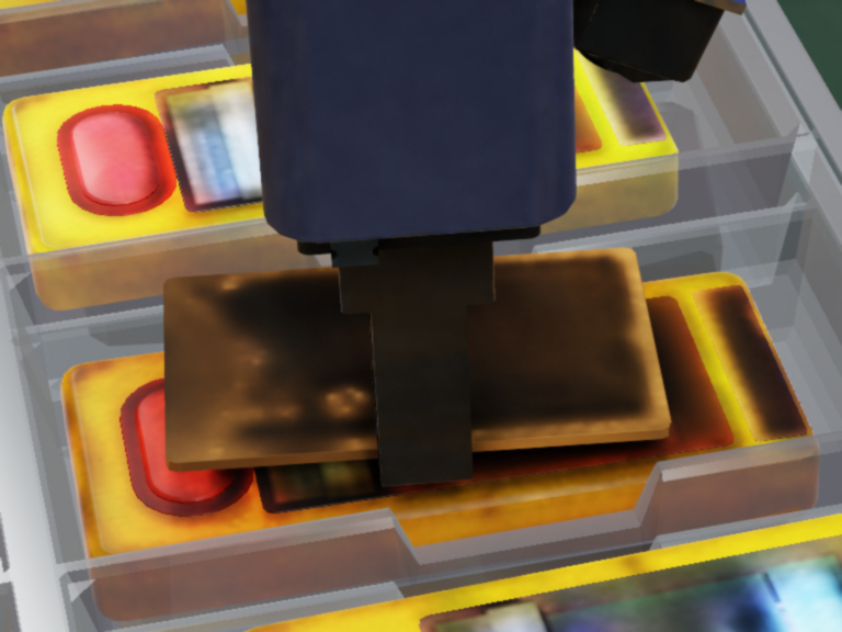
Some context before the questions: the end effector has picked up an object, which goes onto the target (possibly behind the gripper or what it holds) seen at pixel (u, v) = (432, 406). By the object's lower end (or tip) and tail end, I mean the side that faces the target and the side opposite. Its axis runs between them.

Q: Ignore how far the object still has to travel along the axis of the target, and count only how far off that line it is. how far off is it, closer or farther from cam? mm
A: farther, 2.7 mm
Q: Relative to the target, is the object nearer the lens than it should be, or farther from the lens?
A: Farther
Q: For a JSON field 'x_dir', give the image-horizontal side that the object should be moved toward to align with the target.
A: right
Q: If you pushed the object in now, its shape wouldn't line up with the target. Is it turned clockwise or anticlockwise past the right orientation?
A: It's turned clockwise past it.
